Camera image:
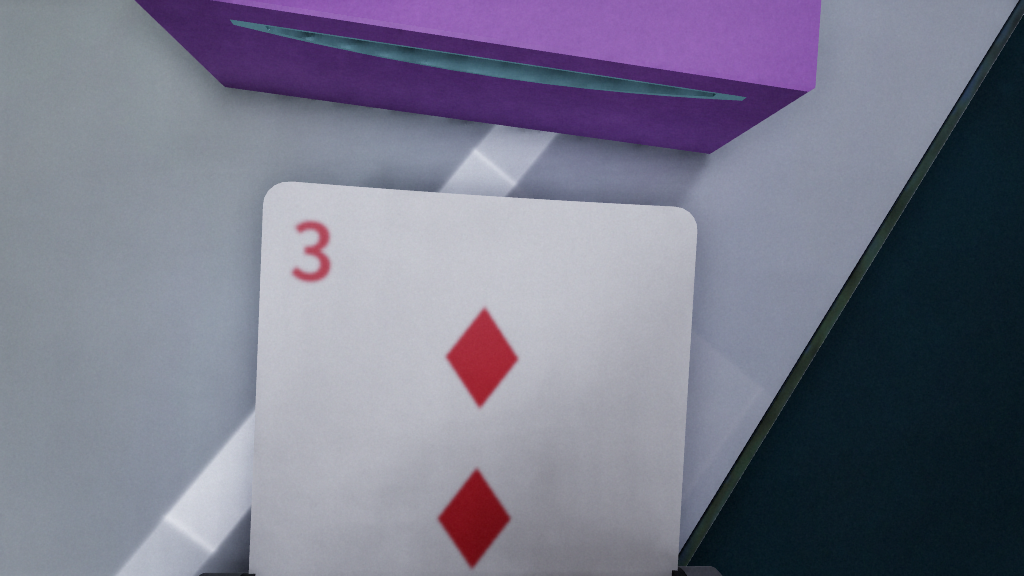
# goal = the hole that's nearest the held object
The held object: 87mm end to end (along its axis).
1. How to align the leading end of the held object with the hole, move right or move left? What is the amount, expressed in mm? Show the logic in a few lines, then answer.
Leading end at x=489, y=195, hole at x=499, y=69
Gap along the axis ≈ 17.1 mm
Pushed straight in, it lands at x=503, y=70
Its miss has a component of 3.8 px right
Scale that way ≈ 7.45 px/mm
Offset = 3.8 / 7.45 = 0.5 mm
Answer: left, 0.5 mm

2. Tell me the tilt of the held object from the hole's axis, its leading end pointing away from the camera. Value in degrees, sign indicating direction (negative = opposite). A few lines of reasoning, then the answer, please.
If it were straight, the held object would be seen about 77° from end-on
It's seen about 81° from end-on
Its rear end leans 81 - 77 = 4° farther from the camera, so its leading end points closer to the camera
Answer: -4

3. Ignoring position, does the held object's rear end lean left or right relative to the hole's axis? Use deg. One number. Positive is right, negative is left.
3
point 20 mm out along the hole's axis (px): x=483, y=215
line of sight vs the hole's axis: 64 deg
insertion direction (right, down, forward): [0.10, -0.99, 0.06]
